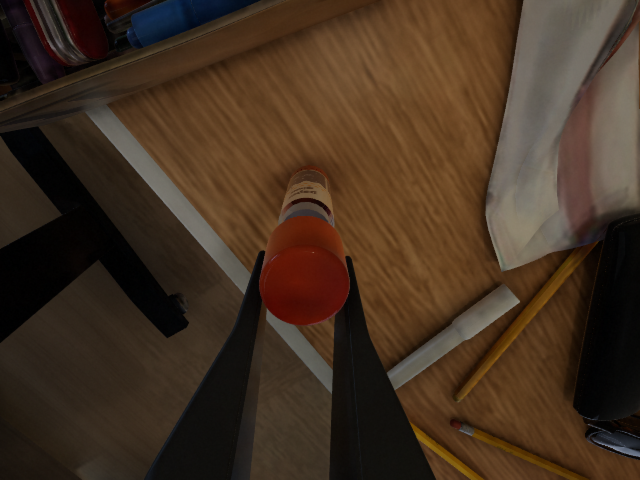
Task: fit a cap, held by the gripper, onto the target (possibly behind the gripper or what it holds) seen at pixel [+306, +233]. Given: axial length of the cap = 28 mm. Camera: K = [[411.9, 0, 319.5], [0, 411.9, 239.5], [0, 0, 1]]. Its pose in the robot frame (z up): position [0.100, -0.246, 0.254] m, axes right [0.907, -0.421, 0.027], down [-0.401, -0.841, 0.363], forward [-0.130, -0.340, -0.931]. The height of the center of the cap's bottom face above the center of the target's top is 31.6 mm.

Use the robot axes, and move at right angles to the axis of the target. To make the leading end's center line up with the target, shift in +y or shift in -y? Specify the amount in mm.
-y, 5 mm
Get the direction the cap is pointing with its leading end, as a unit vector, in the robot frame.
[-0.02, 0.01, -1.00]
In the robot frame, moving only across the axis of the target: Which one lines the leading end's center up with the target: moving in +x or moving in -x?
-x
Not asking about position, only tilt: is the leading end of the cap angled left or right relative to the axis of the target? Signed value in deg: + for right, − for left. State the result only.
-1
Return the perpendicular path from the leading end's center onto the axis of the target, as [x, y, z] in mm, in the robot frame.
[-1.9, -4.6, 0.0]
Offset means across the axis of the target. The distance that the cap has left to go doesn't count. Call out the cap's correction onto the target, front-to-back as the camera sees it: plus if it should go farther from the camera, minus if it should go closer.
+5 mm
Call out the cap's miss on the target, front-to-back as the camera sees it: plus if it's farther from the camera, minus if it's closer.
-5 mm
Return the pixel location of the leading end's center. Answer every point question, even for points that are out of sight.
(304, 251)
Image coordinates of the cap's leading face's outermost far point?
(304, 286)
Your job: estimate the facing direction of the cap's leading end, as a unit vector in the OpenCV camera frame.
[-0.05, -0.37, 0.93]
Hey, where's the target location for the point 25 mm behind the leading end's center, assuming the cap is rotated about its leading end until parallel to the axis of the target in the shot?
(304, 285)
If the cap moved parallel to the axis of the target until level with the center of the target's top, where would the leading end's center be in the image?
(305, 222)
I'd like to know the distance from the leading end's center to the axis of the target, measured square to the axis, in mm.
5 mm
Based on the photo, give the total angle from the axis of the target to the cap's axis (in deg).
1°
